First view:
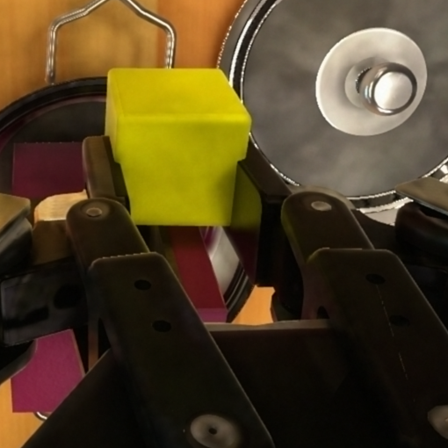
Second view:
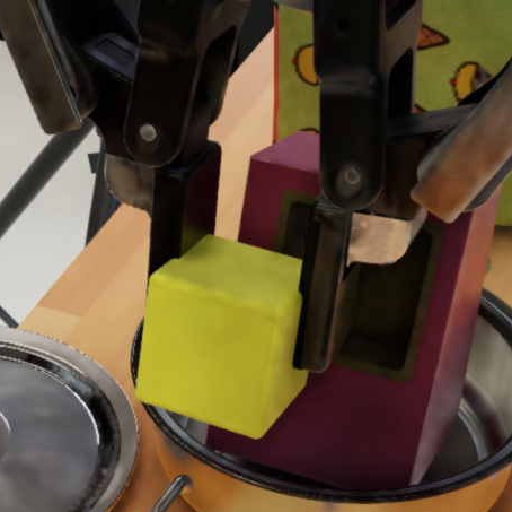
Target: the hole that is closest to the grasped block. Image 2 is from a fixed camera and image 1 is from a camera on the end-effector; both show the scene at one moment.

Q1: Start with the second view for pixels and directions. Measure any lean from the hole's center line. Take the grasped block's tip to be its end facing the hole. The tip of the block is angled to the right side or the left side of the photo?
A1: It is angled to the right side.
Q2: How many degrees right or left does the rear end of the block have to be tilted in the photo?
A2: 2° right.
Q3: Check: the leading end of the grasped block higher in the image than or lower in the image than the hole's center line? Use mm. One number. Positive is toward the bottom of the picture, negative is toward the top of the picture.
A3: +4.9
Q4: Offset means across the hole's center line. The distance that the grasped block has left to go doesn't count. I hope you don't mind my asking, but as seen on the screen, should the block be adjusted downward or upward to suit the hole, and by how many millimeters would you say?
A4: Upward, 4.9 mm
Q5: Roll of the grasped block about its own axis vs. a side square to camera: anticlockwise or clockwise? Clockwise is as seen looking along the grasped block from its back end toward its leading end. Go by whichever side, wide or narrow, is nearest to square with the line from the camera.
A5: anticlockwise
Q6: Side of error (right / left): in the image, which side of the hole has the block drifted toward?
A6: Left
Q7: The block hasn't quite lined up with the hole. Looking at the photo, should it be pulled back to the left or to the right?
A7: It should be pulled back to the right.
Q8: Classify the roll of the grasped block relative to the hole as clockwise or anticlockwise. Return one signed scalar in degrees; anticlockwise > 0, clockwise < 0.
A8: -1
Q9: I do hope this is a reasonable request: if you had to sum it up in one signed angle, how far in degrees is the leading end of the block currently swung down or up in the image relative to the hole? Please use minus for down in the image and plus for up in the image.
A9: +5°
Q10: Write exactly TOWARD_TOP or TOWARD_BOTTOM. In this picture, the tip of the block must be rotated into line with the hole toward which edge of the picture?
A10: TOWARD_BOTTOM
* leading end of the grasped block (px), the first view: (164, 194)
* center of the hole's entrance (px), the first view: (98, 241)
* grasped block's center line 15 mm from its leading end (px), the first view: (169, 142)
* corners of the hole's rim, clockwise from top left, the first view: (35, 203), (151, 201), (173, 286), (36, 288)
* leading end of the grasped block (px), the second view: (255, 309)
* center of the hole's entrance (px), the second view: (347, 286)
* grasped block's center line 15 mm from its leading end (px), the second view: (230, 334)
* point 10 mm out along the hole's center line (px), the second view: (334, 298)
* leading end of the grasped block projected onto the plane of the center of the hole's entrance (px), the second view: (269, 298)
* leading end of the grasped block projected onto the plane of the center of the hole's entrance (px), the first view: (161, 222)
